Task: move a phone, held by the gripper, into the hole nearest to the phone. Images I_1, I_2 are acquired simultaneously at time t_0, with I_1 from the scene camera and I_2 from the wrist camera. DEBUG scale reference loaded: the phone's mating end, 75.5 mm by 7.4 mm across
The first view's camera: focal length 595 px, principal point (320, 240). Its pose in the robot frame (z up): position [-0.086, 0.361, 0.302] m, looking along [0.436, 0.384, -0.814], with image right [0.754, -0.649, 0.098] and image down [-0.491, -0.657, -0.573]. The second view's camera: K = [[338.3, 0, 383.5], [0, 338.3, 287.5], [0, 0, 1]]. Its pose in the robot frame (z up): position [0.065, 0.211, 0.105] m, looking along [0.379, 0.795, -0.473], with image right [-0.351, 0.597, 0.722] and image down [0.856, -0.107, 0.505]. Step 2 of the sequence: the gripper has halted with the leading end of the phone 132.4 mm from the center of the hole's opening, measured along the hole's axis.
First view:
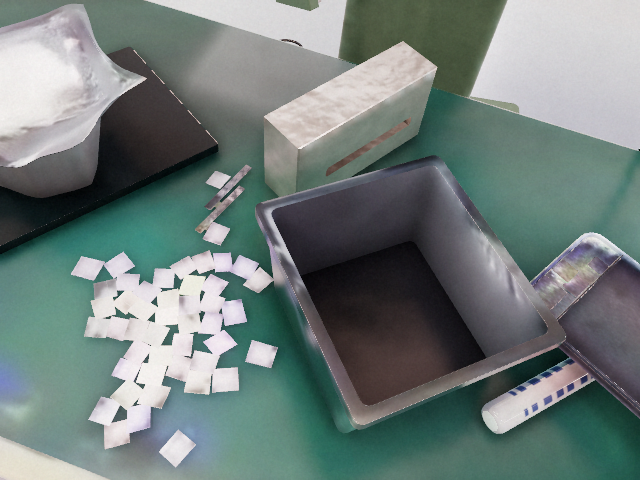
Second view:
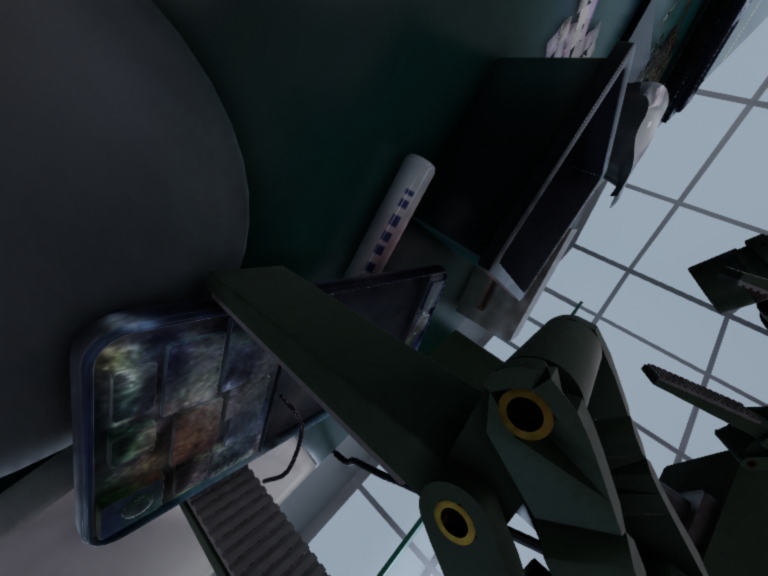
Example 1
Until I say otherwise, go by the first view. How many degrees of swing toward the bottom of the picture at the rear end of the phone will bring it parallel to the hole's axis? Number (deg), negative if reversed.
+1
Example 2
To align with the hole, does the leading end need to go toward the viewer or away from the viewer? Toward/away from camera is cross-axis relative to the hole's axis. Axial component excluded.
Toward
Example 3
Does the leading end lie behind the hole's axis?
Yes
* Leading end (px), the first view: (550, 263)
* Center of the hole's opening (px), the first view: (370, 145)
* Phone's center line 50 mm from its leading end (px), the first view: (626, 324)
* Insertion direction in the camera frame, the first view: [-0.65, -0.66, 0.38]
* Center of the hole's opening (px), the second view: (496, 275)
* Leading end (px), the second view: (425, 318)
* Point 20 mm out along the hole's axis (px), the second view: (489, 277)
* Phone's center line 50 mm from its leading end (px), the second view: (378, 337)
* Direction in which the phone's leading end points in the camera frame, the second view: [0.59, -0.12, 0.80]
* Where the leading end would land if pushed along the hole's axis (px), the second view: (495, 293)
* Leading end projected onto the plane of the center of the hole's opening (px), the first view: (389, 127)
